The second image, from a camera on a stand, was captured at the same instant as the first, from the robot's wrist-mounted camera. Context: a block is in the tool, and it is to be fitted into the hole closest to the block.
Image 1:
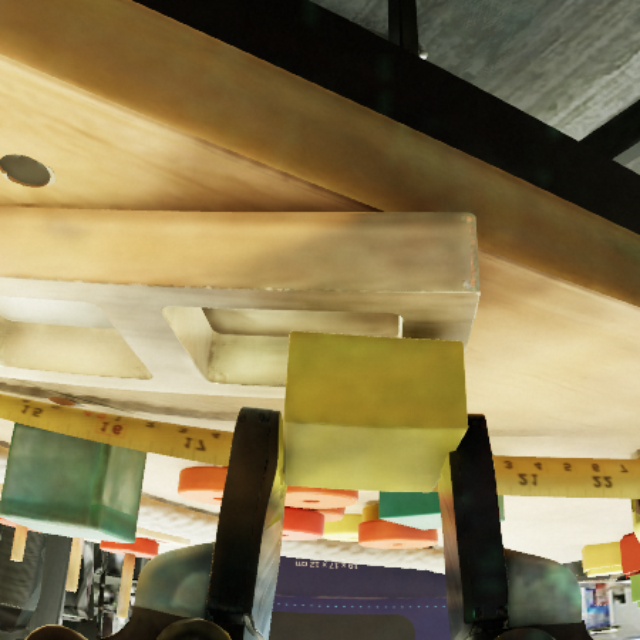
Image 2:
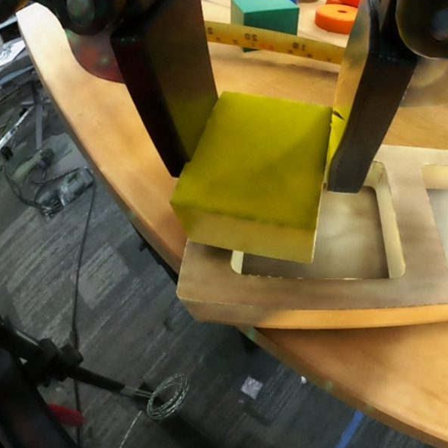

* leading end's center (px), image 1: (367, 379)
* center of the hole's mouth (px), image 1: (291, 352)
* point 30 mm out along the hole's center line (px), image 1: (281, 516)
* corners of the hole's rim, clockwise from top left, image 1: (158, 303), (403, 309), (399, 388), (207, 383)
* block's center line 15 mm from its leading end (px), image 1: (366, 457)
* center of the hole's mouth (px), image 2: (318, 209)
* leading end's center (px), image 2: (263, 192)
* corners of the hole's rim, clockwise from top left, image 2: (252, 151), (384, 161), (406, 278), (230, 274)
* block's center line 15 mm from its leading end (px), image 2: (258, 151)
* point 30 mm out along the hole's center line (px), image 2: (332, 110)
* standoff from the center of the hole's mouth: 4.6 mm
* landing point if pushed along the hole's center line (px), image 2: (264, 204)
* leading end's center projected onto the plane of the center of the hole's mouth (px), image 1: (368, 355)
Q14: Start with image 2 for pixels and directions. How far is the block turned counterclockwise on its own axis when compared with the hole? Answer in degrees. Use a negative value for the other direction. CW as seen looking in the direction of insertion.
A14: -7
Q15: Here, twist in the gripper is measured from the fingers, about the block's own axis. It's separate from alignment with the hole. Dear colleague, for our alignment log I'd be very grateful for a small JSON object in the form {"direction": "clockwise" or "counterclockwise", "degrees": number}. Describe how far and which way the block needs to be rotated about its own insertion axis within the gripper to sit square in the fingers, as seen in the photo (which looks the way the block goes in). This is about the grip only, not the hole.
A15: {"direction": "counterclockwise", "degrees": 6}
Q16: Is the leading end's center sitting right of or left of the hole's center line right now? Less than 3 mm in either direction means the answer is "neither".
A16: left
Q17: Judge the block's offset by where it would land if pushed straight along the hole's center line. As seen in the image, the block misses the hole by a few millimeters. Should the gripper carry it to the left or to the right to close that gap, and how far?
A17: To the right, 13.8 mm
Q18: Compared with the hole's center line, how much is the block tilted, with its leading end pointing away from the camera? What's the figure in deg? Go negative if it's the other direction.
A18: 7
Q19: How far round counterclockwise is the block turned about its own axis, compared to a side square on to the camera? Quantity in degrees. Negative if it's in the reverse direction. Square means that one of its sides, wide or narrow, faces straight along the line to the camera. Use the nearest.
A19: -19
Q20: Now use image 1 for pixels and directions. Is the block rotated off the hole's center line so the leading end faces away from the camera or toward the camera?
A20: away
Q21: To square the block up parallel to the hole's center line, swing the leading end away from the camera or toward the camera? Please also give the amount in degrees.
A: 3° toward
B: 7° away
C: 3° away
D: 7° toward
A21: D
